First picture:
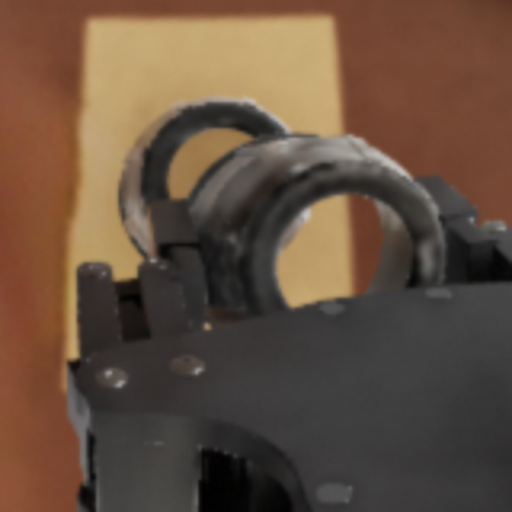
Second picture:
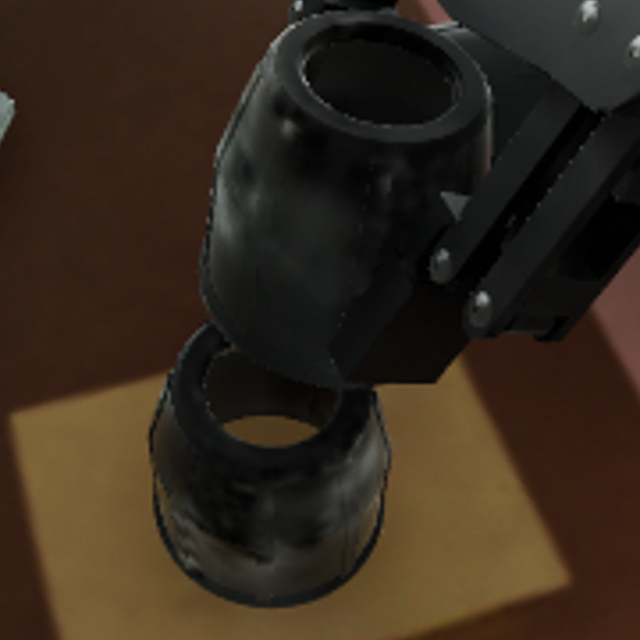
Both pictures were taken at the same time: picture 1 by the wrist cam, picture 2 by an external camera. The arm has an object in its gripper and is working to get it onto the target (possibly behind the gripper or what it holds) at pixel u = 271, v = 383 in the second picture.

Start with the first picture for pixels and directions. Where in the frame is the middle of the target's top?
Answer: (222,179)
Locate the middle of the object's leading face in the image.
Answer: (288,243)
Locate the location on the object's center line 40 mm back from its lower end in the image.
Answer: (338,260)
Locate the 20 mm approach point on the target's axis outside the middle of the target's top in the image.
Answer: (229,169)
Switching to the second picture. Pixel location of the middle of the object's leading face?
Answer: (332,282)
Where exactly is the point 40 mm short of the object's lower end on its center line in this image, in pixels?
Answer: (373,103)
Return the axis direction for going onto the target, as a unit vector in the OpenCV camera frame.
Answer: [-0.22, 0.64, 0.74]
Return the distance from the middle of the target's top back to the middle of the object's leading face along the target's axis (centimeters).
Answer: 0.6 cm
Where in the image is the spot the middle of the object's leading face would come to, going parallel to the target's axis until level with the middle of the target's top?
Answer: (330,303)
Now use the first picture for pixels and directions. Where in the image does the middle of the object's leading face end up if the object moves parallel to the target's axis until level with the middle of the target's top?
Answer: (284,244)
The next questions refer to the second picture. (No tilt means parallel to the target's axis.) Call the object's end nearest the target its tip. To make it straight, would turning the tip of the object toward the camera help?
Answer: No
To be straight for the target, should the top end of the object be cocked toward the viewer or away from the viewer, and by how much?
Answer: Toward the viewer, 7°
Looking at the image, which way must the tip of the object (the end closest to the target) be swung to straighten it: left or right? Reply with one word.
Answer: right
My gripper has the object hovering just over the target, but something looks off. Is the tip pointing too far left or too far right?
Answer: Too far left.
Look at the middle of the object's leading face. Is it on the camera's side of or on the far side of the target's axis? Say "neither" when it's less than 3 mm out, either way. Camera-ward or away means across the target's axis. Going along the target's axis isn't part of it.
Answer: far side
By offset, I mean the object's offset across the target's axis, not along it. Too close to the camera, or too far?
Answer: Too far.
